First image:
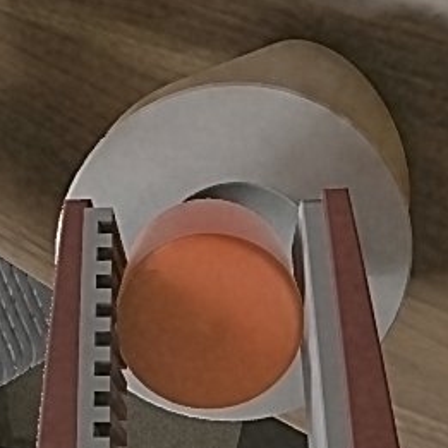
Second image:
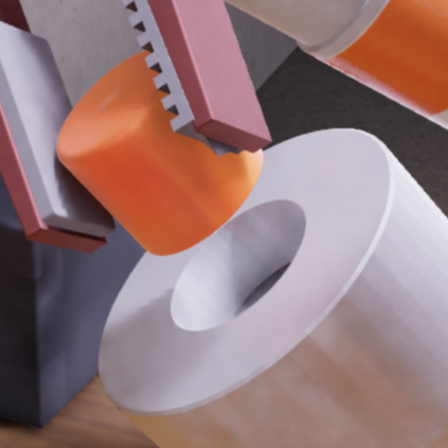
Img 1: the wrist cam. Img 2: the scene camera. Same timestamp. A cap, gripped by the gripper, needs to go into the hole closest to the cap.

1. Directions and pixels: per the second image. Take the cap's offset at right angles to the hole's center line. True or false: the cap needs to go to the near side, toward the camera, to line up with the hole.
False
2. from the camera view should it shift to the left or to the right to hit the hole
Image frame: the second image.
to the left
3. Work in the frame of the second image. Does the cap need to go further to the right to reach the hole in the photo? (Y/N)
N
